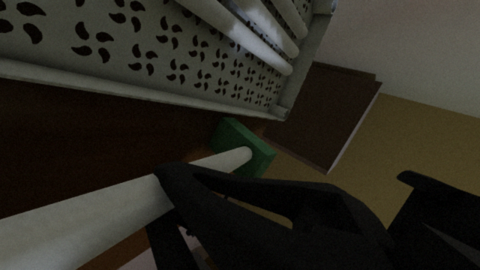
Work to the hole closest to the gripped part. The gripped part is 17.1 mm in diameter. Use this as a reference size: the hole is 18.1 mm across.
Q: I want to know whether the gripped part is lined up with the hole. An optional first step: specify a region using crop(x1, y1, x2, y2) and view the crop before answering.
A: crop(190, 110, 290, 210)
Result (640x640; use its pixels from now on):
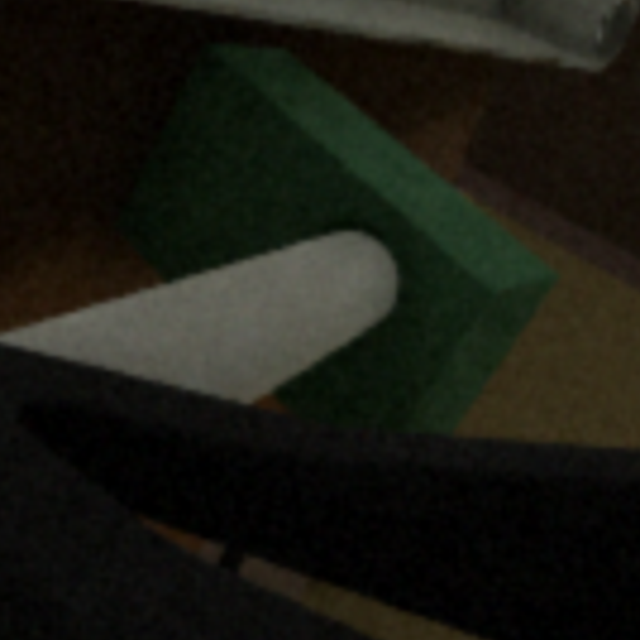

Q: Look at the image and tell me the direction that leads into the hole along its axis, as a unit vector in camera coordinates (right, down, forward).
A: [0.59, -0.02, 0.81]

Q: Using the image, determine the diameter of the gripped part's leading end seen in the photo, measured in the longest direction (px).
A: 100

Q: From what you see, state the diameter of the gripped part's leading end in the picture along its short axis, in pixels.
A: 93

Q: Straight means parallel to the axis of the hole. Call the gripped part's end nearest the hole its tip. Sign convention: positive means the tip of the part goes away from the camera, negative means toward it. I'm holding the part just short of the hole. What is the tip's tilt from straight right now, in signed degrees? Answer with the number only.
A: 17

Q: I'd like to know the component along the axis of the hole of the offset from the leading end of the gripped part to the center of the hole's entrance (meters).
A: 0.0053

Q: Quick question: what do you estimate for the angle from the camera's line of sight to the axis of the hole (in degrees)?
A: 35

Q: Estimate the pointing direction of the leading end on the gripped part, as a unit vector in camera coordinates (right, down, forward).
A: [0.32, -0.03, 0.95]

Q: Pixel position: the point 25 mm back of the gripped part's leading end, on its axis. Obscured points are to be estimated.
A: [302, 302]

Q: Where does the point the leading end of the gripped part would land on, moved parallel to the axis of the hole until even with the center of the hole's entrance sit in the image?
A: [367, 277]

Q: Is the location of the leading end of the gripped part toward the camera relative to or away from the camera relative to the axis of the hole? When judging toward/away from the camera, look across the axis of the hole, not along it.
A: toward

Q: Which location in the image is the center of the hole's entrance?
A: [351, 269]

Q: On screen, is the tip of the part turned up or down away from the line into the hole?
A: up

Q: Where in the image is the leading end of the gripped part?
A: [350, 280]
